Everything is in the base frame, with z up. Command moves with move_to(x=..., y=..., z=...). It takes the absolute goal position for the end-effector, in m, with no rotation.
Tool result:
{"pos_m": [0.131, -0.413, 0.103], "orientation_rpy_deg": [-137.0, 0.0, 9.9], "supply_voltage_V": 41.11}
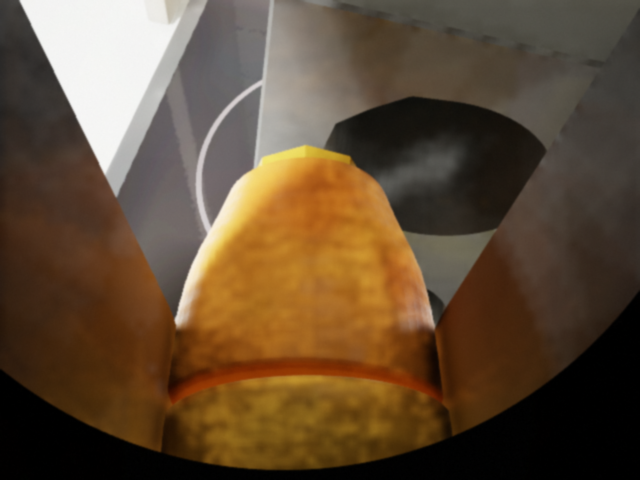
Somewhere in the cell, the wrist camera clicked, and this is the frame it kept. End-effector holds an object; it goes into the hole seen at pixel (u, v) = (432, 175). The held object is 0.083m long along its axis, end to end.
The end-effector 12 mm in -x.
move_to(x=0.119, y=-0.413, z=0.103)
